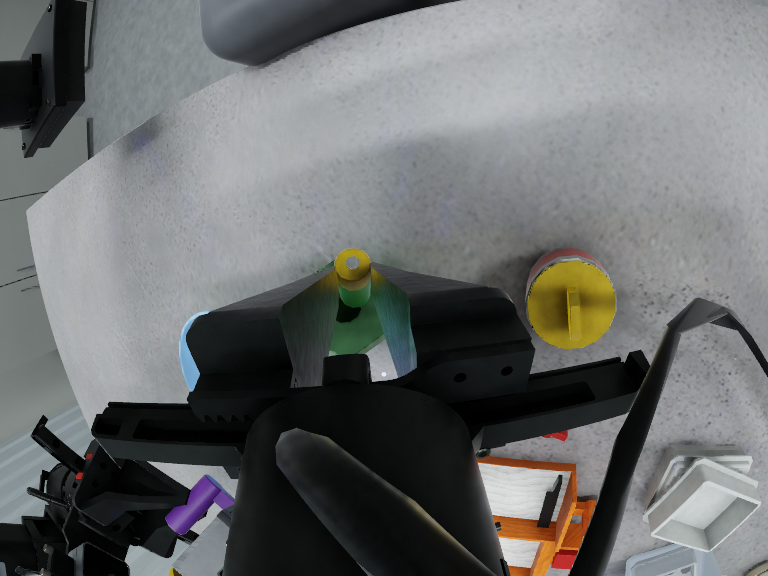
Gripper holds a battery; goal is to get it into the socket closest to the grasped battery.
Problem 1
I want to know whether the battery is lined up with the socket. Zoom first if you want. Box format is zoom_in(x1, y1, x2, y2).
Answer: zoom_in(300, 240, 410, 350)
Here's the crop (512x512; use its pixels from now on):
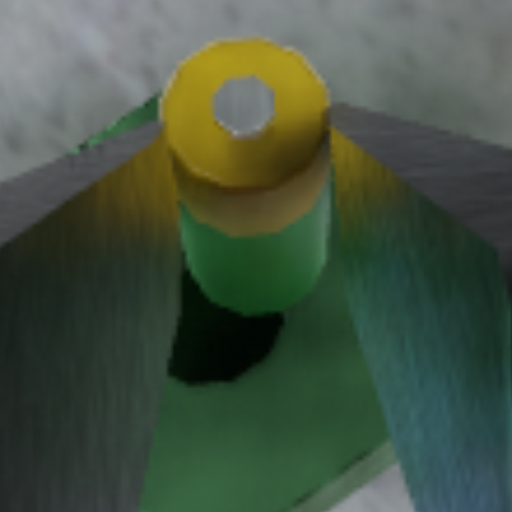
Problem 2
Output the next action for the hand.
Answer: Shift the battery 7 mm left and 5 mm towards the camera. Then slide it straight in.
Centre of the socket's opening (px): (204, 305)
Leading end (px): (256, 250)
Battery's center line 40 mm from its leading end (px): (245, 127)
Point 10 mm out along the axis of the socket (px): (199, 282)
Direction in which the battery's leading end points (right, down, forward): [-0.05, 0.32, 0.95]
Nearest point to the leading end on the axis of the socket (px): (203, 300)
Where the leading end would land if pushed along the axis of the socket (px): (257, 255)
